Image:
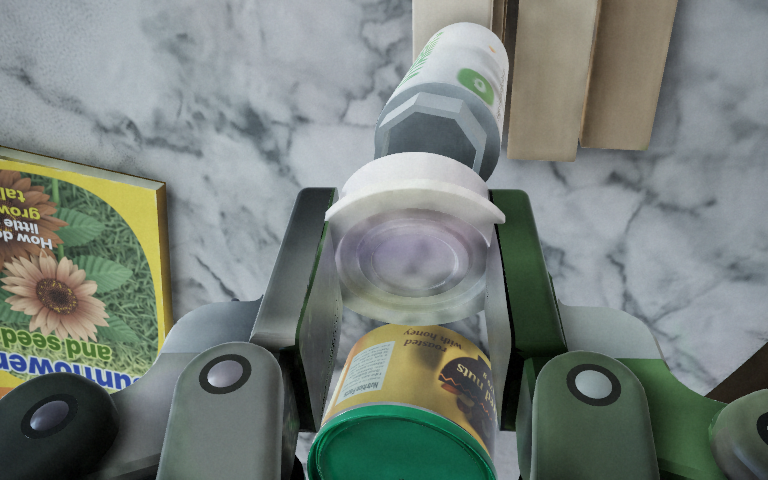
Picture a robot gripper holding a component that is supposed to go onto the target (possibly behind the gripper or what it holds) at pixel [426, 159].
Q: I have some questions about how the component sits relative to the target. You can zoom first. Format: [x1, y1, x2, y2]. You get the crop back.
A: [220, 0, 560, 340]
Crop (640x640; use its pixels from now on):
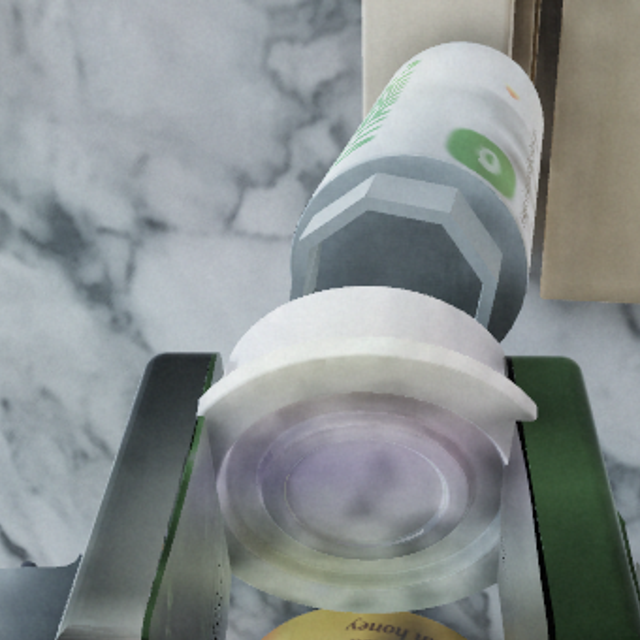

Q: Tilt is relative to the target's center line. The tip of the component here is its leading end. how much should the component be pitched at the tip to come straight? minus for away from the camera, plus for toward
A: -14°

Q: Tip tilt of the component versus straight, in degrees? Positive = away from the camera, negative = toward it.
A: -14°

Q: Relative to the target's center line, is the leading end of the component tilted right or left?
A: left

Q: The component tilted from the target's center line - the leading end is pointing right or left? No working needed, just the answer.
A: left

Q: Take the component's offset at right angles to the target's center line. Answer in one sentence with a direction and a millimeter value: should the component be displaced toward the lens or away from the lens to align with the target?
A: It should be displaced 2.7 mm toward the lens.

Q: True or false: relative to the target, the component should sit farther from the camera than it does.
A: False

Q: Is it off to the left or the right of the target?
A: right

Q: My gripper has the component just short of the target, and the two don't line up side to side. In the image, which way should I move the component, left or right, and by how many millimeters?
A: Left, 1.5 mm

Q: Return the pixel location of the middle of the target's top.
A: [389, 300]

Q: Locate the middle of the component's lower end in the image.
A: [367, 399]

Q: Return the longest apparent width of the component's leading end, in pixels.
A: 294 px

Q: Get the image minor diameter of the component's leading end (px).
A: 215 px

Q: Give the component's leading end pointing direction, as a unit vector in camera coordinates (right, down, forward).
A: [0.06, -0.72, 0.69]

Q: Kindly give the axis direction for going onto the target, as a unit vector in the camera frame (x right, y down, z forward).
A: [0.20, -0.48, 0.85]

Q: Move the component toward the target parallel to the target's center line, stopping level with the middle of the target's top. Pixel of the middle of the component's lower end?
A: [393, 326]
